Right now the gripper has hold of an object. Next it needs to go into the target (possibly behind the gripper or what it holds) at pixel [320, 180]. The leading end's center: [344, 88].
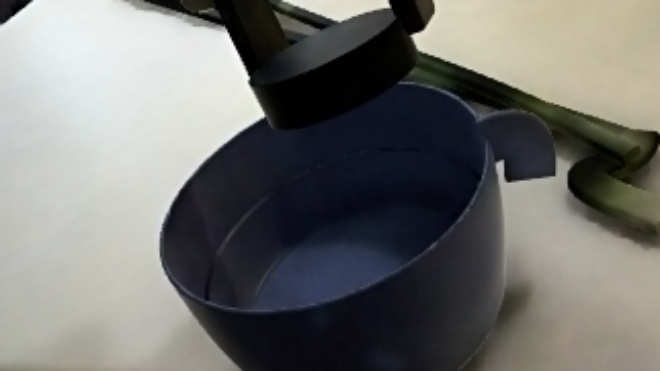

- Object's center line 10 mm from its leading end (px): [330, 58]
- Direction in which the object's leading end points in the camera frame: [0.42, 0.87, 0.24]
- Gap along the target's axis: 24.9 mm
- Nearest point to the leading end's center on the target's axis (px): [292, 115]
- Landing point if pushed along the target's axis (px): [369, 153]

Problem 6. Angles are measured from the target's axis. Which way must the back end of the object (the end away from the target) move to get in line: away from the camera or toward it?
Toward it

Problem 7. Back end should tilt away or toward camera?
toward

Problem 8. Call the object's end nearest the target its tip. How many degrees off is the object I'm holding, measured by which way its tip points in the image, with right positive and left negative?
4°

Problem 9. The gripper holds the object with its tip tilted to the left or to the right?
The tip is tilted to the right.

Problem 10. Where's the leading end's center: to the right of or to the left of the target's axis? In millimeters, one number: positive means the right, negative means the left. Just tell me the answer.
17.2

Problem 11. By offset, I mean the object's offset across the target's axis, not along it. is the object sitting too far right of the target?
yes

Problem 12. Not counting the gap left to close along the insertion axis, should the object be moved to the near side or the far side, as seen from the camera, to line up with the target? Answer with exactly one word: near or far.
near
